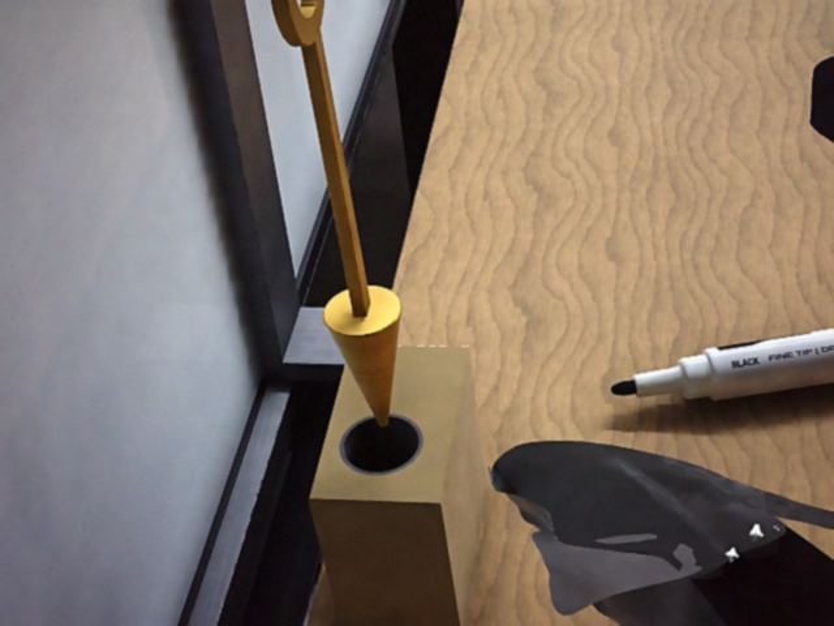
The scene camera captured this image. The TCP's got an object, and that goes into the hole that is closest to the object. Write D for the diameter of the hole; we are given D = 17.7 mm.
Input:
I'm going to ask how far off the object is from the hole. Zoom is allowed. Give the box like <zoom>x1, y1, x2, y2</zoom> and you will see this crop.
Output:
<zoom>220, 170, 580, 530</zoom>
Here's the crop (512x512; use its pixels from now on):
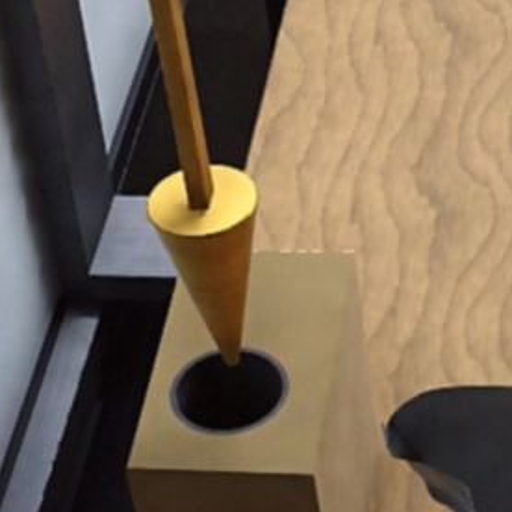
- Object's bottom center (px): (232, 362)
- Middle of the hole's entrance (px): (229, 389)
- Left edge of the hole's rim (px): (175, 400)
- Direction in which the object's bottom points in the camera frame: [0.12, 0.77, 0.63]
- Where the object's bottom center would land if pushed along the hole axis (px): (239, 396)
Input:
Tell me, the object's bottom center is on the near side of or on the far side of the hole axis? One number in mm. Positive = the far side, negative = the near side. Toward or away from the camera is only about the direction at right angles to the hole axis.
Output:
-2
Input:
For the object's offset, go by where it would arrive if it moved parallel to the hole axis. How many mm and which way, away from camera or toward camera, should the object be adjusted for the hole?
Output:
2 mm away from the camera.
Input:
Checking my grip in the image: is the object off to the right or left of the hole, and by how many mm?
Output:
Right, 1 mm
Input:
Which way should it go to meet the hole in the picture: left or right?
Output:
Left
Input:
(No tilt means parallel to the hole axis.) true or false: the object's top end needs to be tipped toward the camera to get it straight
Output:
true
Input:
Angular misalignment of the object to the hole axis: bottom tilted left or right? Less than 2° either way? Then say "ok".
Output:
ok
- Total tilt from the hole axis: 2°
